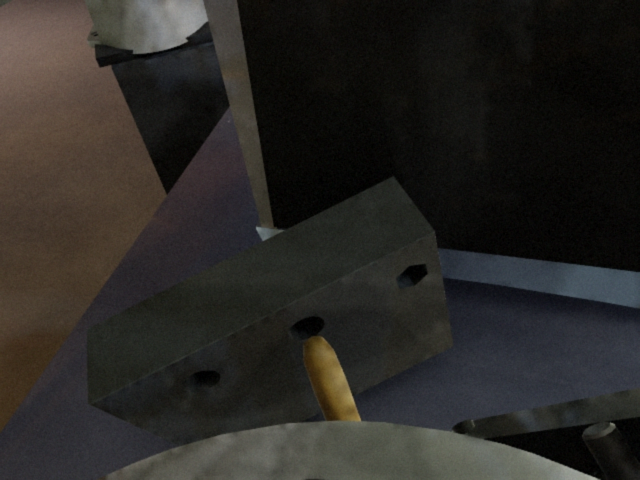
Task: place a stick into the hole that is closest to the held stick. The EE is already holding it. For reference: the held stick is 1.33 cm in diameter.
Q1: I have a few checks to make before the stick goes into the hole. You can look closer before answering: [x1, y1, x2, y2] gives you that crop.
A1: [230, 310, 400, 480]
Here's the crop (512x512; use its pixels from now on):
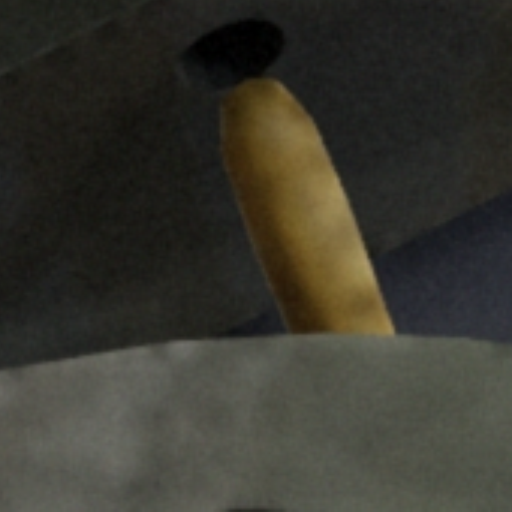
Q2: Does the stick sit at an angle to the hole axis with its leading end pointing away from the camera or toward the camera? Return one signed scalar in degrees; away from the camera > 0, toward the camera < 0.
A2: 0.5
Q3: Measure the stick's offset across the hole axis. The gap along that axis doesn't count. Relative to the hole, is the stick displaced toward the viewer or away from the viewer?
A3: Toward the viewer
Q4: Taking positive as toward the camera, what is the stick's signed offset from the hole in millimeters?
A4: +2.7 mm
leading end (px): [246, 86]
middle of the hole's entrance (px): [231, 56]
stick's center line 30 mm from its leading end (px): [324, 286]
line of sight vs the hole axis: 58.8 degrees
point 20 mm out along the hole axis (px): [279, 178]
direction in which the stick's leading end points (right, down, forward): [-0.33, -0.68, 0.66]
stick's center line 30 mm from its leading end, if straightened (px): [327, 286]
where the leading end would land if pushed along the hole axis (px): [230, 45]
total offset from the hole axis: 2.7 mm
